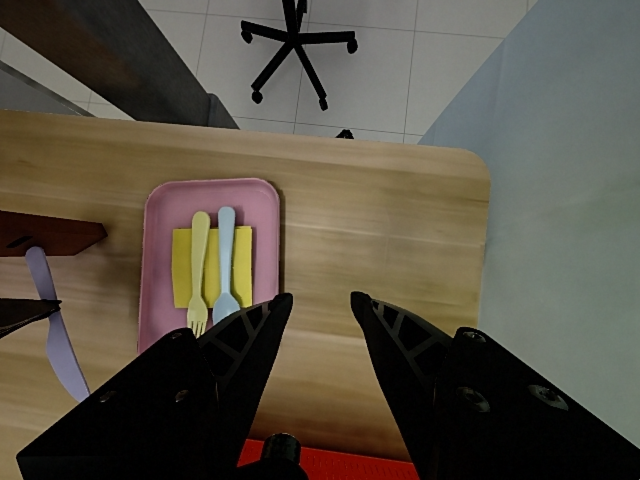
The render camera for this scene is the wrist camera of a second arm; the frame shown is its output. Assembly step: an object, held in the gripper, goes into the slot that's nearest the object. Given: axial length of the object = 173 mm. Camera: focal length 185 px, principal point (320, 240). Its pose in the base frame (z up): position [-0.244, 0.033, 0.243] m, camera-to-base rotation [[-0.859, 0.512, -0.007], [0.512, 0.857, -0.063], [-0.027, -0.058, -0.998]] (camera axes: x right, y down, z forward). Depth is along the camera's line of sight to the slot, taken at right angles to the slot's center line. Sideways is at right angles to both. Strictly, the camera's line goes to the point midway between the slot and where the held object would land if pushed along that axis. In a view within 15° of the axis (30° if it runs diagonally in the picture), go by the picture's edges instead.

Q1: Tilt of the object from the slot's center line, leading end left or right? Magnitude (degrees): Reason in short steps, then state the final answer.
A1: Leading end at (32, 247)
50 mm back along its center line: (44, 288)
If it were straight, that would be at (51, 288)
The difference has a component of 6.7 px left
At about 1.69 px/mm, that's 6.7 / 1.69 = 4.0 mm
Its rear end leans asin(4.0 / 50) = 5° that way, so its leading end points right
So: 5° right

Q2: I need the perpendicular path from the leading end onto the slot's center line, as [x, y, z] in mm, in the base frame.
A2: [-7.6, 0.0, 12.2]

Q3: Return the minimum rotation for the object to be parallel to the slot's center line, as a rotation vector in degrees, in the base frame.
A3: [-6, 0, -1]

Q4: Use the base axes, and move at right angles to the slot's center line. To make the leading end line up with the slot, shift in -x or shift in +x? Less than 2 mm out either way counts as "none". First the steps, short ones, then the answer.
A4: Move right ≈ -5.7 mm, along [-0.57, 0.00, -0.82]
Move away from the camera ≈ -13.2 mm, along [0.82, 0.00, -0.57]
x: -5.7 × -0.57 + -13.2 × 0.82 = -7.6 mm
So: -x

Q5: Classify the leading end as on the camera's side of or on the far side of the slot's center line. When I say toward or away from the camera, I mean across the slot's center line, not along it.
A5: Far side

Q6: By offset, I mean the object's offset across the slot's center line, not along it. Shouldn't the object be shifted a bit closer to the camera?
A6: Yes

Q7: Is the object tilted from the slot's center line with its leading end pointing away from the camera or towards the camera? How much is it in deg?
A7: 5° away

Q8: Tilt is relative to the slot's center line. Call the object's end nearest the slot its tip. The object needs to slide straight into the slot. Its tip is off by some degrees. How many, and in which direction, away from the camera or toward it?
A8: 5 degrees, away from the camera.

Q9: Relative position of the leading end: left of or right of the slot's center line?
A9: Right

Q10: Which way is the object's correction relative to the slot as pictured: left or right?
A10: Left
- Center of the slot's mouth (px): (18, 241)
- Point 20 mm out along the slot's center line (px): (26, 258)
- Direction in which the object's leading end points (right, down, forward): [-0.52, -0.83, 0.17]
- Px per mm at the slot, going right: 1.8
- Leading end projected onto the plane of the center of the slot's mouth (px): (31, 245)
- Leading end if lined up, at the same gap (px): (19, 243)
